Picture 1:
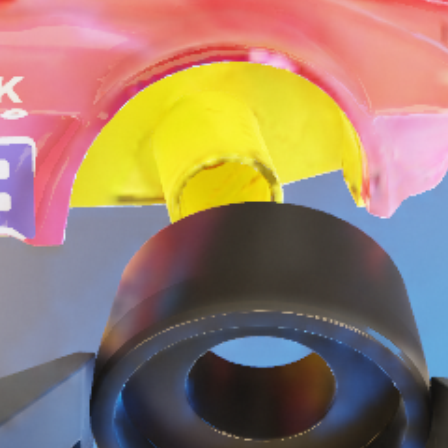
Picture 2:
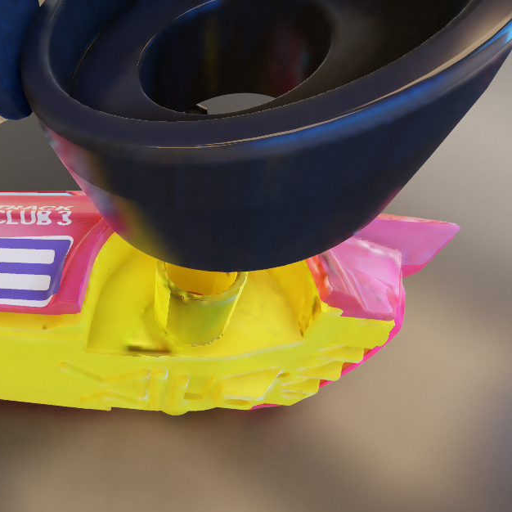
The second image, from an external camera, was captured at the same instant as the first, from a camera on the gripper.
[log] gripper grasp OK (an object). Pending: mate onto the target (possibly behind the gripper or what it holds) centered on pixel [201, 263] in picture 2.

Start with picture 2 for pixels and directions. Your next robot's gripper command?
Swing the object's tail end 9° right and 9° away from the camera, pivoting on its leading end. Then slide it straight on.

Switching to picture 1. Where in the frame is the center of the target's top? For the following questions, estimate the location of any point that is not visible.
[226, 205]

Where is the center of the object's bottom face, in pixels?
[262, 316]

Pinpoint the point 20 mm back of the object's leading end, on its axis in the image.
[260, 415]

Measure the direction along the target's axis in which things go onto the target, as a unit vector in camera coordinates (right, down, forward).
[-0.19, -0.62, 0.76]

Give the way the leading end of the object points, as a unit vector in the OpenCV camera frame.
[0.01, -0.70, 0.71]

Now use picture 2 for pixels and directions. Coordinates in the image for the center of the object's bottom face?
[227, 144]

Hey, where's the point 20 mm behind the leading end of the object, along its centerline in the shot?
[226, 6]

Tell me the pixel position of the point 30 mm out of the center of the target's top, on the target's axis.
[224, 154]

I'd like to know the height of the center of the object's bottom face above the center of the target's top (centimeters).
3.19 cm

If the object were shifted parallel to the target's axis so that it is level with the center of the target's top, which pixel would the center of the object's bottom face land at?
[201, 263]

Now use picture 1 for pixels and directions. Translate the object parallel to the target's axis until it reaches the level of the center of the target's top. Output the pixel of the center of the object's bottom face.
[227, 205]

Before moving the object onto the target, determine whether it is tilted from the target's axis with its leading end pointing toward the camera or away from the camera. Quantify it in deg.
Toward, 3°

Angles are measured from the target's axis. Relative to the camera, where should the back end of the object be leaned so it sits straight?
Toward the camera
